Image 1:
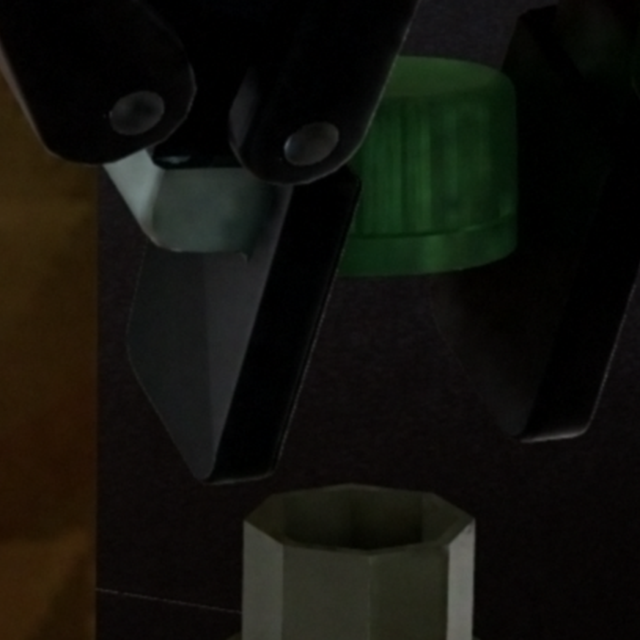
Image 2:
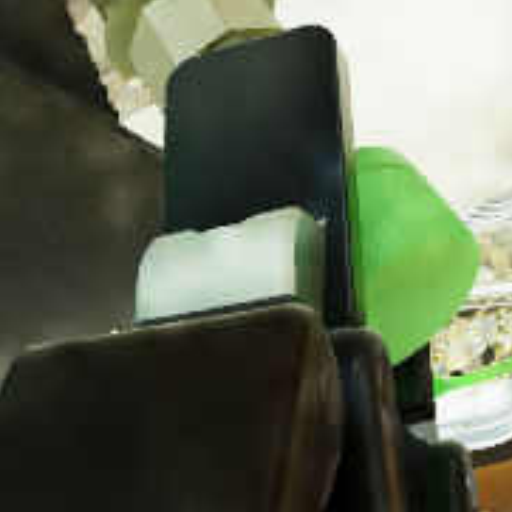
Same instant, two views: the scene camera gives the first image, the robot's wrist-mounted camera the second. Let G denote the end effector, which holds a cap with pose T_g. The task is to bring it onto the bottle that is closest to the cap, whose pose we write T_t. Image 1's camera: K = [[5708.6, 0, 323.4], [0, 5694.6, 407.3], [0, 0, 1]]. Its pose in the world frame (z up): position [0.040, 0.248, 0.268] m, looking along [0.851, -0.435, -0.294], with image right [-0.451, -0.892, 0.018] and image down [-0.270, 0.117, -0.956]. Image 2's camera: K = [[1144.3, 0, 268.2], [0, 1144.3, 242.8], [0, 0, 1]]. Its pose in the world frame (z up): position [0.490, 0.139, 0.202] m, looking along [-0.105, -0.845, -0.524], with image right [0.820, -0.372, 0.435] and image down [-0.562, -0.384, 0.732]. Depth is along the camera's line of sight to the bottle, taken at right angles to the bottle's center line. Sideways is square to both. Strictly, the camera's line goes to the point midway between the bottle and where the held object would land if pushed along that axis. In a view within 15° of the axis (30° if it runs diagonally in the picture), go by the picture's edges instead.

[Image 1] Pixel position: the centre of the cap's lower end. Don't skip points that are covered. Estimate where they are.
[373, 247]
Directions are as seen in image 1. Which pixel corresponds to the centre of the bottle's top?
[359, 518]
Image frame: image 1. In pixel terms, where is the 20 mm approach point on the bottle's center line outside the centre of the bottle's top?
[363, 310]
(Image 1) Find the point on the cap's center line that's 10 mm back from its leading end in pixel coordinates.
[371, 139]
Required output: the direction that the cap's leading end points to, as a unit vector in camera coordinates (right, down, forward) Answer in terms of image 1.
[0.01, 0.97, 0.22]
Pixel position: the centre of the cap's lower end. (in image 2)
[325, 225]
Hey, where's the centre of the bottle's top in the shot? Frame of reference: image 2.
[234, 85]
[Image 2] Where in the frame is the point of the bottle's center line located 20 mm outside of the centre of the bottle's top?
[300, 190]
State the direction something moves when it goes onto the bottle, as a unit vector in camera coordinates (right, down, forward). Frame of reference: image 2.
[-0.43, -0.73, 0.52]
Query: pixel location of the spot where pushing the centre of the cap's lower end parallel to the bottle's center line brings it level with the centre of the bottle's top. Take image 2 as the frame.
[238, 88]
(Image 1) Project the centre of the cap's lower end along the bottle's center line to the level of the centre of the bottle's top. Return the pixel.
[367, 517]
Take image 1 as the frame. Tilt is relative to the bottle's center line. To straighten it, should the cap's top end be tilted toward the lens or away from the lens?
Toward the lens, 4 degrees.
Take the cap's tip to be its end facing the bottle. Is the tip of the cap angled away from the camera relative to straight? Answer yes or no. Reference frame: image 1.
no
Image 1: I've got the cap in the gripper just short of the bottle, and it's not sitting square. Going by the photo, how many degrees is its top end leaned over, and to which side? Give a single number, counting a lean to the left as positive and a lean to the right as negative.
2°
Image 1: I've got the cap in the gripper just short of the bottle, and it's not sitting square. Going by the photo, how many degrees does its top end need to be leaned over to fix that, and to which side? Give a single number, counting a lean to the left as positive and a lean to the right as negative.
-2°
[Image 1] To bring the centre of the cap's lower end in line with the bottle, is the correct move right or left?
Left
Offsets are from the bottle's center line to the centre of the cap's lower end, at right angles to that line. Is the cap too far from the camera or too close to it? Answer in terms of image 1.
Too far from the camera, by 0.6 mm.
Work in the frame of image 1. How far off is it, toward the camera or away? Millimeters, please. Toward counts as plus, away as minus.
-0.6 mm
